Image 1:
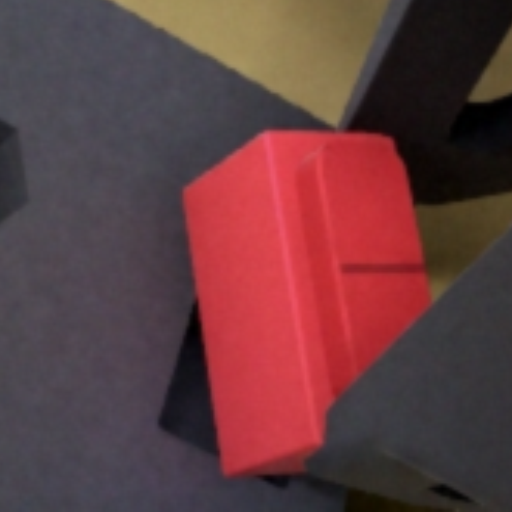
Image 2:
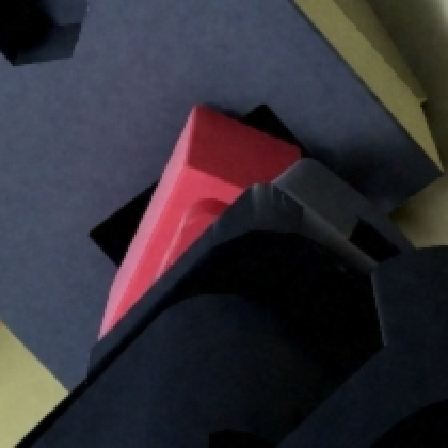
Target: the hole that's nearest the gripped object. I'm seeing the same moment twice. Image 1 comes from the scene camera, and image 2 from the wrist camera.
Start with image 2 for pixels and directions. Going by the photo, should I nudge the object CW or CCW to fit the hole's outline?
Nudge it 27° CW.

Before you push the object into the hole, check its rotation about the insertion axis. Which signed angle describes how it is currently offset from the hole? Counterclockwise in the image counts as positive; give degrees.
+27°

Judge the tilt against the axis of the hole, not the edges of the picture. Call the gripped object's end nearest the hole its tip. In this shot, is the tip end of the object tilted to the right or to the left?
It's tilted to the right.

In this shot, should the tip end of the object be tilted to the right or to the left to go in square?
It should be tilted to the left.

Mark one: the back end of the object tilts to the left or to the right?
left

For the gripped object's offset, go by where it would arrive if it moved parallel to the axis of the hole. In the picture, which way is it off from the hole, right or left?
left
